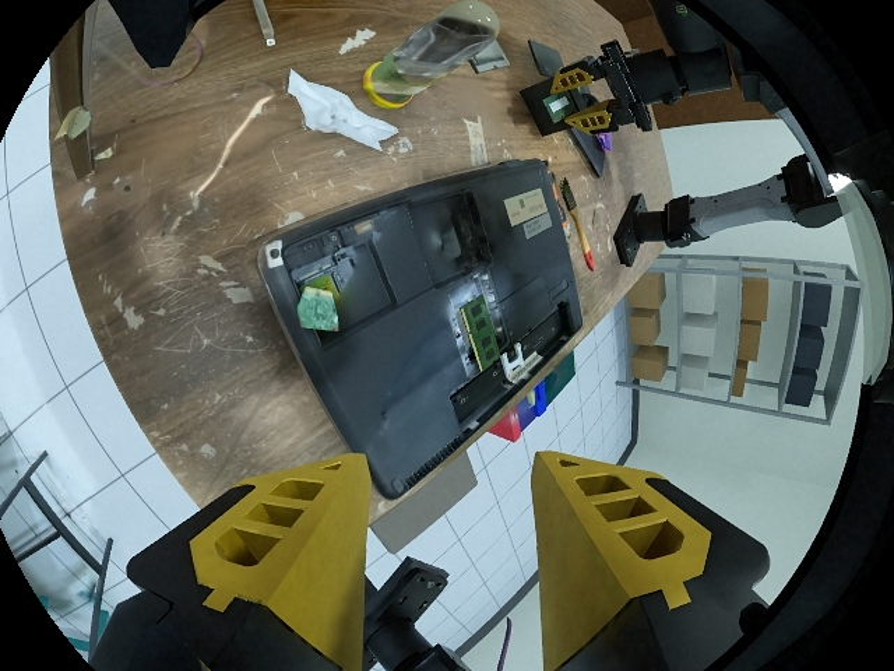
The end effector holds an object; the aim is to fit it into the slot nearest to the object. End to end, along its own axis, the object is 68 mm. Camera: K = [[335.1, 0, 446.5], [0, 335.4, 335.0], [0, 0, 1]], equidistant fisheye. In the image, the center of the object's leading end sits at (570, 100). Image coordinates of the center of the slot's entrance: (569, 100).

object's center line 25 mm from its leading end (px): (563, 104)
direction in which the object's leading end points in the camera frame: [0.62, -0.69, 0.37]
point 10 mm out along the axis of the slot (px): (567, 101)

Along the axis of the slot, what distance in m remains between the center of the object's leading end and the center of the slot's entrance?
Hard to tell at this size: roughly 0.0000 to 0.0260 m. A closer look would help.
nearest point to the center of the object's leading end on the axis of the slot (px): (569, 100)
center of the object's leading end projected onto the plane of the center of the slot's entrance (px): (571, 99)
